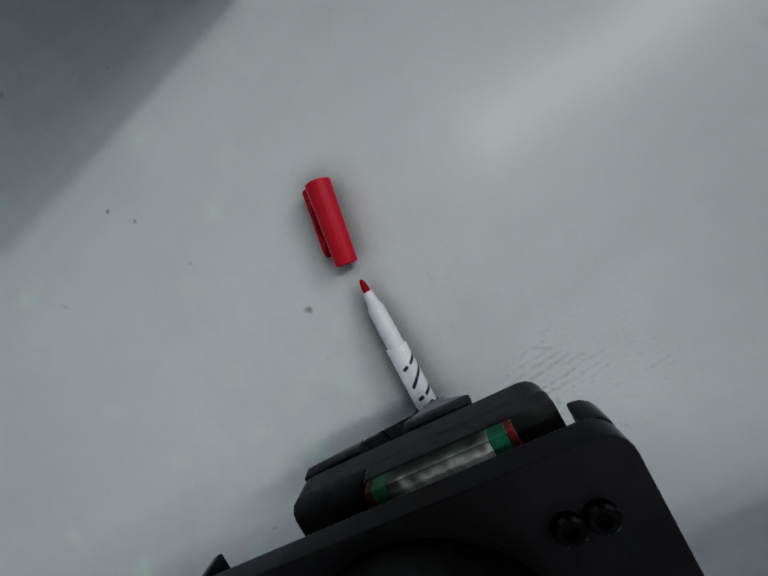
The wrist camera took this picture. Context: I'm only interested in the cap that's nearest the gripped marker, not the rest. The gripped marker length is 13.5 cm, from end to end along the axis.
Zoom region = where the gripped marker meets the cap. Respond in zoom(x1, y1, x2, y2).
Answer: zoom(280, 230, 410, 360)
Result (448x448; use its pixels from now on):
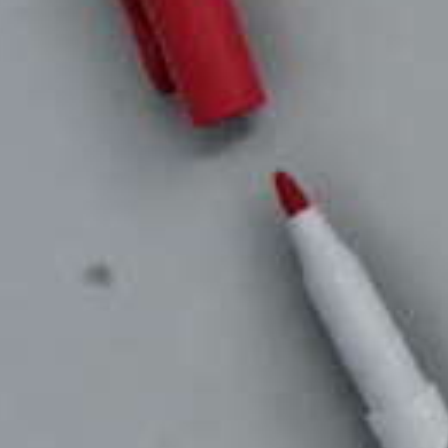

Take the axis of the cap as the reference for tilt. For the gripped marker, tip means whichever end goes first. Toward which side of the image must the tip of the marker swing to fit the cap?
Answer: Right

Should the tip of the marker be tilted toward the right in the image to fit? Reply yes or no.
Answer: yes

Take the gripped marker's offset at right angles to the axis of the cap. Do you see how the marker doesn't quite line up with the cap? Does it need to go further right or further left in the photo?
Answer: It needs to go further left.

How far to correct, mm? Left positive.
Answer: 3 mm

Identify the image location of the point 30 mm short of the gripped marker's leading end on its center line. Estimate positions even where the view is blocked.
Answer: [381, 364]

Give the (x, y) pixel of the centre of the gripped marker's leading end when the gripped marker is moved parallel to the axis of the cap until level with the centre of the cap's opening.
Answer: [255, 108]

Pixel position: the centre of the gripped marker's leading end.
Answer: [277, 170]

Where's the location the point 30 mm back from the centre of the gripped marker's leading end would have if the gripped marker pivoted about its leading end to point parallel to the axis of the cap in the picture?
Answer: [351, 374]

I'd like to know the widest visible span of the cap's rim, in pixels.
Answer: 69 px

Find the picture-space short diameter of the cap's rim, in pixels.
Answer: 2 px

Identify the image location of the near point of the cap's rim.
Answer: [230, 115]

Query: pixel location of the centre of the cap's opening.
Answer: [231, 117]

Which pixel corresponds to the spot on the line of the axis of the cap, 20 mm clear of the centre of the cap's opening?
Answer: [281, 255]

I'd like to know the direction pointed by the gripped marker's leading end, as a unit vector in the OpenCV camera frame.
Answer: [-0.47, -0.88, 0.05]
